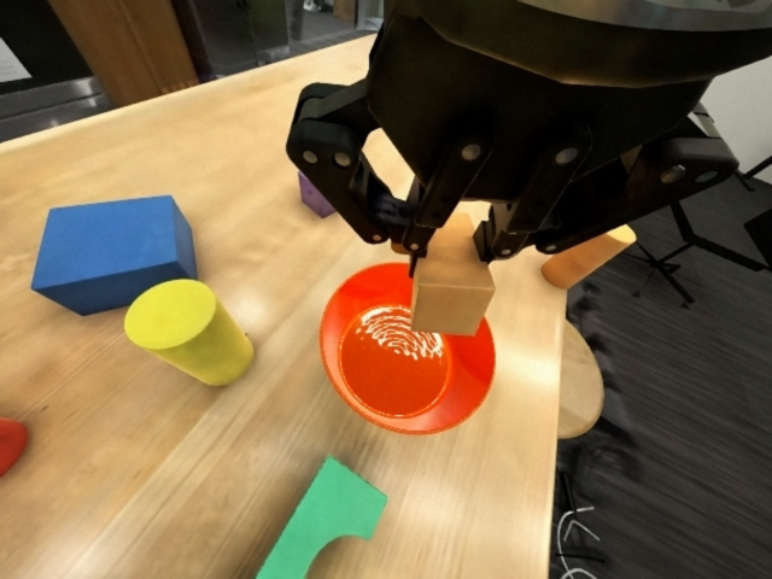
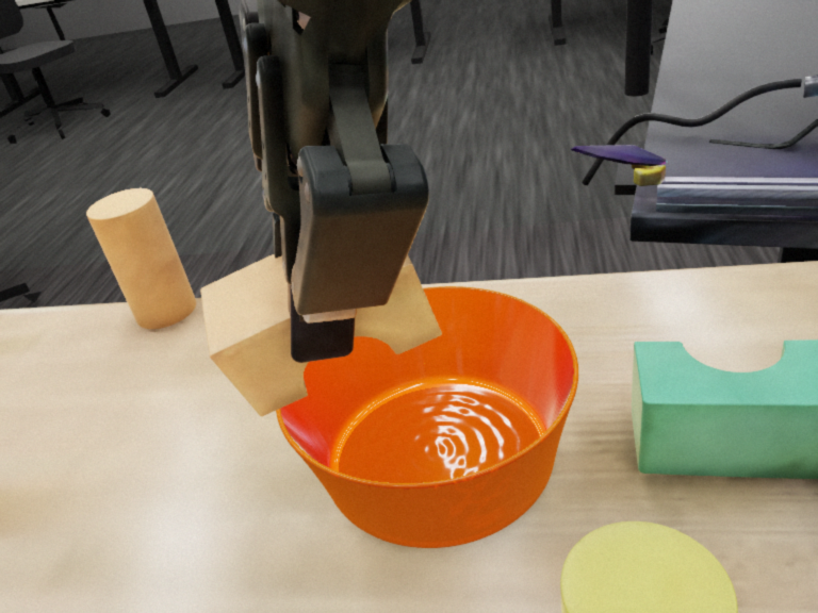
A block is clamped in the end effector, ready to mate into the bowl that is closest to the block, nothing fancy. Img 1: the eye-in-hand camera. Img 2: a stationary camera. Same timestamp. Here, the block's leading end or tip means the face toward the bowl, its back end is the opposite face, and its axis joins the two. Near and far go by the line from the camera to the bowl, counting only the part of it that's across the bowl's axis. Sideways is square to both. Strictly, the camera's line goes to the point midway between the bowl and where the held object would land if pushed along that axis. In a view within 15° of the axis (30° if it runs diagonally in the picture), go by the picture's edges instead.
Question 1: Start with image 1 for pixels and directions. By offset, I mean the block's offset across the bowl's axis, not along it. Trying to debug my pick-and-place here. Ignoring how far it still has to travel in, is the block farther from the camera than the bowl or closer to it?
Farther

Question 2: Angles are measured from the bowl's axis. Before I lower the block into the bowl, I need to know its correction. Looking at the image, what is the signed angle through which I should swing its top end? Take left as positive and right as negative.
-13°

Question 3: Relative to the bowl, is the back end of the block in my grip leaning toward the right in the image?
No

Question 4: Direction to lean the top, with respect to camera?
Toward the camera.

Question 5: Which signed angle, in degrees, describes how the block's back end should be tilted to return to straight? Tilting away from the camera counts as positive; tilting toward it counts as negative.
-6°
